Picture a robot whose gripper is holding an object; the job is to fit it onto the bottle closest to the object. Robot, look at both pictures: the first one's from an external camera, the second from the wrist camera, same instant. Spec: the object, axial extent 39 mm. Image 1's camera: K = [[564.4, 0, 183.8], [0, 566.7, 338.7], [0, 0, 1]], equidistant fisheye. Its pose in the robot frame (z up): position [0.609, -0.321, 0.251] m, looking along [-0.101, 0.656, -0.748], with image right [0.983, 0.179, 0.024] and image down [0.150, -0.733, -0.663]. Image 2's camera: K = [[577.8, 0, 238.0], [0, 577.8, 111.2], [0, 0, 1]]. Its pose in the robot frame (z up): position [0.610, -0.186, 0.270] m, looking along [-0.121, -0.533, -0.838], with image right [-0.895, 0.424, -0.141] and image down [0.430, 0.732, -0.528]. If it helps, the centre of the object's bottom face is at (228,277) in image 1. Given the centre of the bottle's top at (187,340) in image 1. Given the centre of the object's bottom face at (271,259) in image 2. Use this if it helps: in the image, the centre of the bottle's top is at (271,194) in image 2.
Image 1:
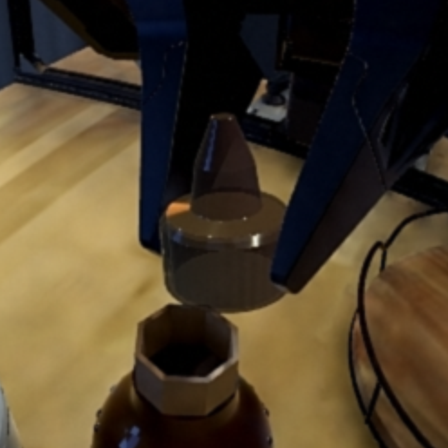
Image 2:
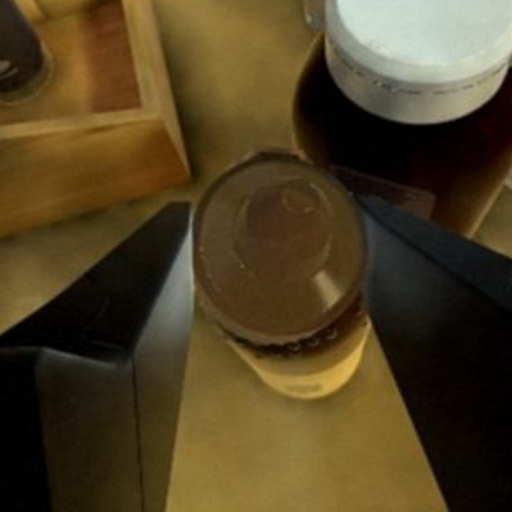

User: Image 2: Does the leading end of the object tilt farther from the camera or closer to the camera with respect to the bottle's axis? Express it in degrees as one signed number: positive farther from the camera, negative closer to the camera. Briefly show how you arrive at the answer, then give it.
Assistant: Leading end at (271,259)
30 mm back along its center line: (291,214)
If it were straight, that would be at (251,195)
The difference has a component of 26.6 px closer to the camera
At about 6.4 px/mm, that's 26.6 / 6.4 = 4.2 mm
Its back end leans asin(4.2 / 30) = 8° that way, so its leading end points farther from the camera
Answer: 8
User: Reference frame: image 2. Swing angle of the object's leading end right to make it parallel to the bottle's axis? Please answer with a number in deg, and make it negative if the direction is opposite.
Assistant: 9
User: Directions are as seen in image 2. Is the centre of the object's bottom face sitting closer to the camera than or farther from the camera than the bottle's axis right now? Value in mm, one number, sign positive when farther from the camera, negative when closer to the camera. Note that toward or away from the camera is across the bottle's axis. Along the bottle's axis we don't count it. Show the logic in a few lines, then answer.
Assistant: Image 2: leading end at (271,259), bottle at (271,194)
Image 1: leading end at (228,277), bottle at (187,340)
Let g be the gap along the axis, d the offset away from image 2's camera, and s the offset to the right in image 2
s ≈ -3.4 mm
In image 2 it looks -11.8 mm out along the axis: 0.41 g + 0.91 d + 0.03 s = -11.8
In image 1 it looks 15.2 mm out along the axis: 0.66 g - 0.7 d + 0.28 s = 15.2
Solving: g = 7.3 mm, d = -16.2 mm
Answer: -16.2
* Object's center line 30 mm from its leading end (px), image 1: (224,155)
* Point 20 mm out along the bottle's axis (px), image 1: (189,274)
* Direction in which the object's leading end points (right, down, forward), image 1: [0.07, 0.79, 0.61]
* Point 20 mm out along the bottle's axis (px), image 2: (261,151)
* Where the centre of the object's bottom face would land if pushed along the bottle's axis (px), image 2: (274,270)
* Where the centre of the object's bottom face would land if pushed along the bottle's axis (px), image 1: (226,299)
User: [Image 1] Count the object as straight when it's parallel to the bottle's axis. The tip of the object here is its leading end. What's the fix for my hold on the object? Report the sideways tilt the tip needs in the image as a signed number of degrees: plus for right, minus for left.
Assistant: -6°
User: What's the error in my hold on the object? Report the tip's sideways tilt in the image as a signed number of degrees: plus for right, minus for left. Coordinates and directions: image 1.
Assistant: 6°
